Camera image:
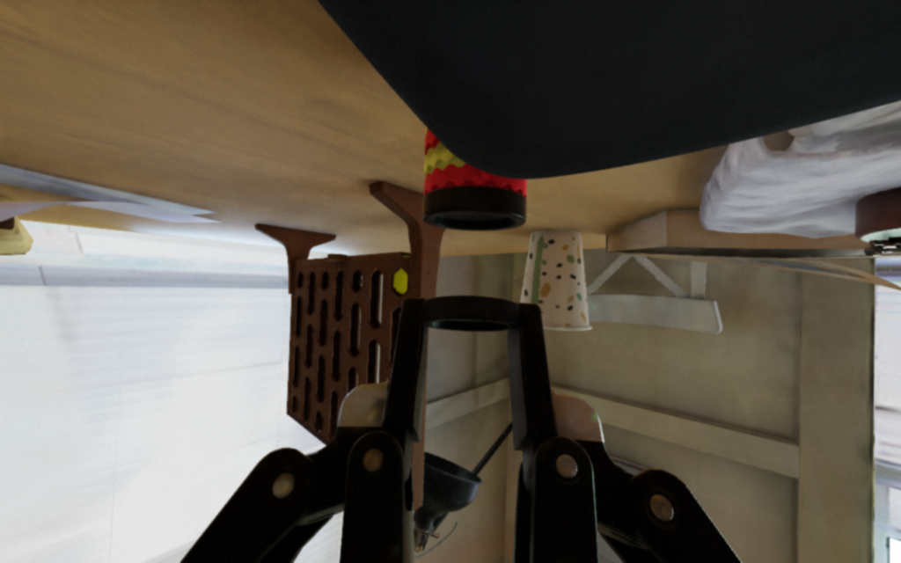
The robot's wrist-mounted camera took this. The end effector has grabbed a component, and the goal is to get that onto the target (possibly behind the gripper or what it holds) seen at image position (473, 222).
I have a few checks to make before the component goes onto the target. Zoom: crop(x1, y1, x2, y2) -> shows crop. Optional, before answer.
crop(380, 180, 570, 370)
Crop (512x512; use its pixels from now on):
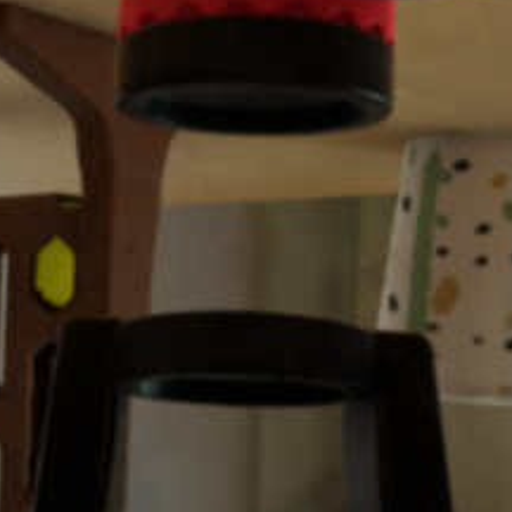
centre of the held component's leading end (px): (242, 338)
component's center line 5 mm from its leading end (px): (240, 380)
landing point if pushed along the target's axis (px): (249, 116)
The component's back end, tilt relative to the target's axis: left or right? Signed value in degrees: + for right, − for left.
0
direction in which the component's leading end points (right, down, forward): [0.04, -0.97, 0.25]
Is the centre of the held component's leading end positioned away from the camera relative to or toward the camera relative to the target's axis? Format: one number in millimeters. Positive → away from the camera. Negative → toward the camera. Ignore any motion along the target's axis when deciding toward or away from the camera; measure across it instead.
1.5
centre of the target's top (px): (251, 113)
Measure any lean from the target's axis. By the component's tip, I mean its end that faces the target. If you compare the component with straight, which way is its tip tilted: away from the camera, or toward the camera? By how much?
Away from the camera, 14 degrees
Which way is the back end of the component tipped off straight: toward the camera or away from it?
The back end is tipped toward the camera.
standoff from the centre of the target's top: 26.2 mm
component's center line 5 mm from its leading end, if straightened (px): (240, 381)
